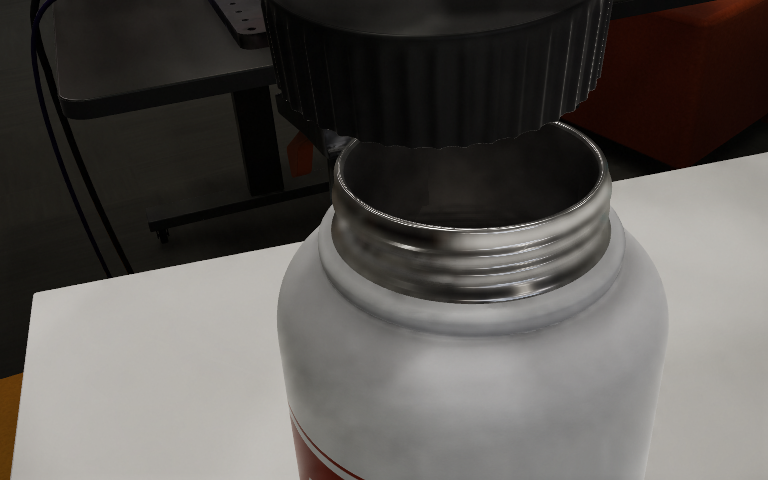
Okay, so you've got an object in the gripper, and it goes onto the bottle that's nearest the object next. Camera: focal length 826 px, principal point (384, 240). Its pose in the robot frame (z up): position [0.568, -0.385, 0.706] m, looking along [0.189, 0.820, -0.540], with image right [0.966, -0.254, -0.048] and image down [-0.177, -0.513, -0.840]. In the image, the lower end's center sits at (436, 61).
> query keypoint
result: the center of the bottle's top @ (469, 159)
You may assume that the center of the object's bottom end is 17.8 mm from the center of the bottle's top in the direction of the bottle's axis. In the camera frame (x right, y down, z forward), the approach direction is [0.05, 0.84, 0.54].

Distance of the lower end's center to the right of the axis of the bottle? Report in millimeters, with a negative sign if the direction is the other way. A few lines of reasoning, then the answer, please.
Lower end at (436, 61), bottle at (469, 159)
Gap along the axis ≈ 17.8 mm
Pushed straight on, it lands at (437, 137)
Its miss has a component of 31.4 px to the left
Scale that way ≈ 4.62 px/mm
Offset = 31.4 / 4.62 = 6.8 mm
So: -6.8
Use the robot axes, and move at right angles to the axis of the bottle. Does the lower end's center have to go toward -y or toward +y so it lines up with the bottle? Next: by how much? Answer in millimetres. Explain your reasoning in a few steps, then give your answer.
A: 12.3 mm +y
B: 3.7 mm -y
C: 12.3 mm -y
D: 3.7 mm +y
Move to the right ≈ 6.8 mm, along [0.95, -0.32, 0.00]
Move further from the camera ≈ -10.7 mm, along [0.32, 0.95, 0.00]
y: 6.8 × -0.32 + -10.7 × 0.95 = -12.3 mm
So: C
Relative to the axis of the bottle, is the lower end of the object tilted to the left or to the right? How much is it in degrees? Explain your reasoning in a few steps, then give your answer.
Lower end at (436, 61)
10 mm back along its center line: (435, 16)
If it were straight, that would be at (435, 14)
The difference has a component of 0.2 px to the left
At about 4.91 px/mm, that's 0.2 / 4.91 = 0.0 mm
Its upper end leans asin(0.0 / 10) = 0° that way
So: 0 degrees
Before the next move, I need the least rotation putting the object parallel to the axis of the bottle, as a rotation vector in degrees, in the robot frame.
[-6, 2, 0]
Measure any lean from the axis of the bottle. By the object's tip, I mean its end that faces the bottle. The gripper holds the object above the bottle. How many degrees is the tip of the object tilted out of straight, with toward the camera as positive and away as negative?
-7°
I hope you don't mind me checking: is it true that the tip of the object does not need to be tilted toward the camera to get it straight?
No
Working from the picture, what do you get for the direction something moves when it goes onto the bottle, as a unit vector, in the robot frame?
[0.00, 0.00, -1.00]
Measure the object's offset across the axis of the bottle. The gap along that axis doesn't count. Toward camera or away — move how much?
10.7 mm toward the camera.
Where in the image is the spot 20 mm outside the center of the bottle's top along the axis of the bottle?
(469, 69)
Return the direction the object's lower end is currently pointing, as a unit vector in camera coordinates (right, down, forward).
[0.06, 0.77, 0.64]
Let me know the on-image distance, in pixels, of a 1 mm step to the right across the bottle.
4.8
